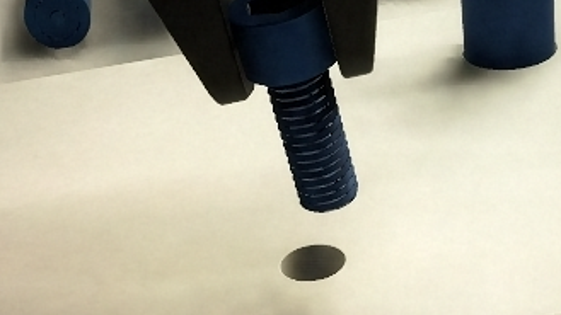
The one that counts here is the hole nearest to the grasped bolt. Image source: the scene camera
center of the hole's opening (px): (312, 262)
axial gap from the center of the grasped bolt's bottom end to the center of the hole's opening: 11.3 mm
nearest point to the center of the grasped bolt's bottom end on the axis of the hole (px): (301, 192)
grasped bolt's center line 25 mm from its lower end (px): (283, 27)
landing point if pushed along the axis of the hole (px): (340, 267)
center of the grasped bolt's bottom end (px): (329, 196)
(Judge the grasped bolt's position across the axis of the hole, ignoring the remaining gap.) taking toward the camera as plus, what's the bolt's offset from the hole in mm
+2.3 mm
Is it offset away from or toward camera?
Toward
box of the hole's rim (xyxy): [280, 244, 344, 280]
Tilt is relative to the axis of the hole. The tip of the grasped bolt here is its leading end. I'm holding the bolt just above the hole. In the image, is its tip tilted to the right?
Yes
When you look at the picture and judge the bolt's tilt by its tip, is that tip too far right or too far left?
The tip is too far right.
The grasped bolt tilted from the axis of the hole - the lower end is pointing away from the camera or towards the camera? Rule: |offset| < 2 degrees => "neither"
away
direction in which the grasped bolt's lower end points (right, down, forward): [0.20, 0.76, 0.61]
